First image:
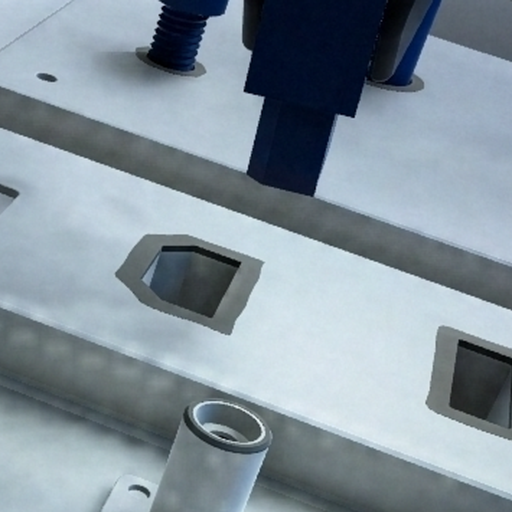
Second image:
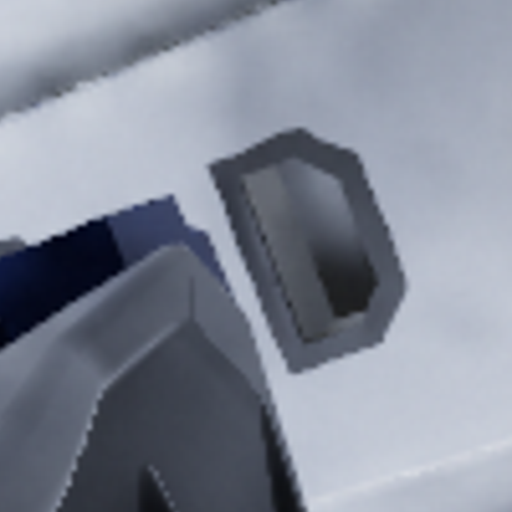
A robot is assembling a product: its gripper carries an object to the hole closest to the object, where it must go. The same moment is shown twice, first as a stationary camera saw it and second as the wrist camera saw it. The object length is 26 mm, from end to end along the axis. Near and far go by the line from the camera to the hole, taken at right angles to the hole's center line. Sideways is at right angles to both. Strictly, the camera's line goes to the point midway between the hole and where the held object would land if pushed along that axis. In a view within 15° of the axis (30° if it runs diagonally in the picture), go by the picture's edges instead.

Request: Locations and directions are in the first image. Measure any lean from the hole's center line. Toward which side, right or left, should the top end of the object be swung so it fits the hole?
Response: right
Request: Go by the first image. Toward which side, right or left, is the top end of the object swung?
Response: left
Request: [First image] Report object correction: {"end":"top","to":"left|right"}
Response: {"end":"top","to":"right"}
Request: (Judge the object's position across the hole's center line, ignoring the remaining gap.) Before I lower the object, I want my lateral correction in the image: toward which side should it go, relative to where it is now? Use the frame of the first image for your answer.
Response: The left.
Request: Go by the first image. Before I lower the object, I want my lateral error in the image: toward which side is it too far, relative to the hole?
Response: The right.
